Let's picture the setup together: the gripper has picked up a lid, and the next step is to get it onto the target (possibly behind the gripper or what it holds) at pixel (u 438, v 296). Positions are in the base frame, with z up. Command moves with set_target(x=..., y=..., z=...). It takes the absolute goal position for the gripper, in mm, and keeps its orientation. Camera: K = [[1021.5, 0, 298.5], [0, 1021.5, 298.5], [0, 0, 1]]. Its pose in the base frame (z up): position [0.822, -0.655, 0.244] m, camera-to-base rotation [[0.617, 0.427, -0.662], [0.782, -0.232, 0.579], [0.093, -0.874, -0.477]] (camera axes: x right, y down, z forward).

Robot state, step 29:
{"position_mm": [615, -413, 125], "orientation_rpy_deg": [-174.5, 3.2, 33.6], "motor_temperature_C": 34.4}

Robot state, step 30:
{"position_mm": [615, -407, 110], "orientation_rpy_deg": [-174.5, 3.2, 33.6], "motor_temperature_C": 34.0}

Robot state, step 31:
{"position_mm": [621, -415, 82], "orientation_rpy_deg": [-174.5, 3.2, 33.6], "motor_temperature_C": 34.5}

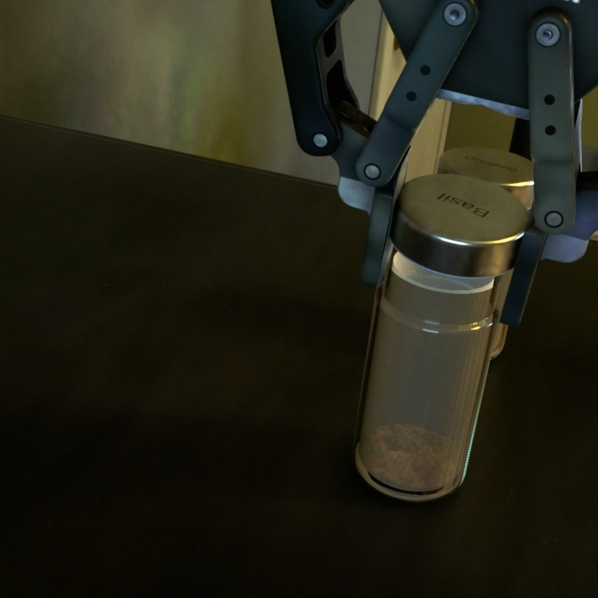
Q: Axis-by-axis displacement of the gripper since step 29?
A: [6, -2, -43]
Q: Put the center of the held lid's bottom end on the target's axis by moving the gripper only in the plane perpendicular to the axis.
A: set_target(x=613, y=-409, z=82)
